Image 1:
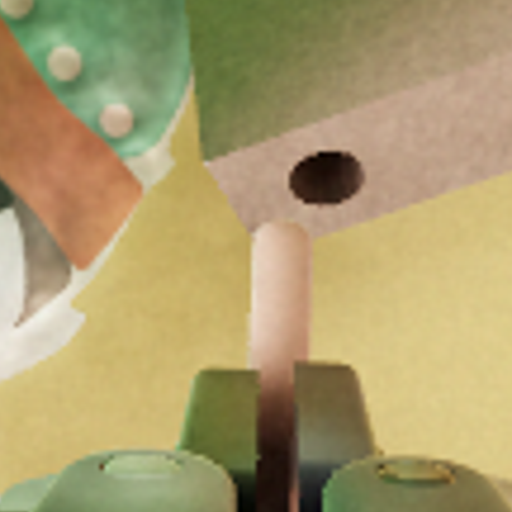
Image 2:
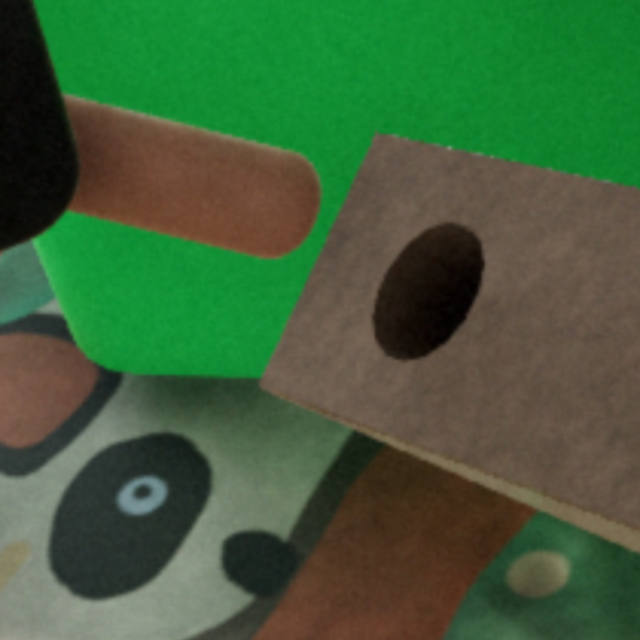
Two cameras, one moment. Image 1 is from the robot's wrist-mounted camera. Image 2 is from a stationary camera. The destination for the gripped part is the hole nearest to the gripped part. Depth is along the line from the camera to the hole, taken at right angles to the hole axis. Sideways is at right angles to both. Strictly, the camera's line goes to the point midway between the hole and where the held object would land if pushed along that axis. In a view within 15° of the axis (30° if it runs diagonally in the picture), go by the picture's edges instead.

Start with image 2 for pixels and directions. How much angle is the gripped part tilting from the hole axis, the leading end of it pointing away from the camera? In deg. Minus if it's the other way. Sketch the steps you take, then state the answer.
If it were straight, the gripped part would be seen about 54° from end-on
It's seen about 66° from end-on
Its back end leans 66 - 54 = 12° farther from the camera, so its leading end points closer to the camera
Final answer: -12

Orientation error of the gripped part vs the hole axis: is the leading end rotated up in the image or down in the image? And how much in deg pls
10 degrees up

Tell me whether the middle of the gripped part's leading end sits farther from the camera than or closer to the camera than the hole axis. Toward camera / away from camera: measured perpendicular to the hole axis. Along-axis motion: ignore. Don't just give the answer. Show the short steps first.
Image 2: leading end at (307, 212), hole at (427, 291)
Image 1: leading end at (284, 227), hole at (327, 179)
Let g be the gap along the axis, d the offset away from image 2's camera, and s the offset downward in image 2
s ≈ -1.1 mm
In image 2 it looks 7.8 mm out along the axis: 0.78 g + 0.62 d = 7.8
In image 1 it looks -5.1 mm across the axis (right is positive): -0.99 d + 0.13 s = -5.1
Solving: g = 6.0 mm, d = 5.0 mm
Final answer: farther

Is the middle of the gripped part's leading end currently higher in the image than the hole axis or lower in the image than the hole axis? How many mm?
1.1 mm higher
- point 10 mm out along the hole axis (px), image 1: (339, 250)
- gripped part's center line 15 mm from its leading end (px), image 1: (279, 362)
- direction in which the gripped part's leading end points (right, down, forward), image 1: [0.01, -0.91, 0.41]
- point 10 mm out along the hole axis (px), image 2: (291, 227)
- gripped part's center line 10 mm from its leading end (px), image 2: (141, 171)
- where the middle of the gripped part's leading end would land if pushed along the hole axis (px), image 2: (385, 250)
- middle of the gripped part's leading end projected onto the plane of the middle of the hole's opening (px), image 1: (278, 184)
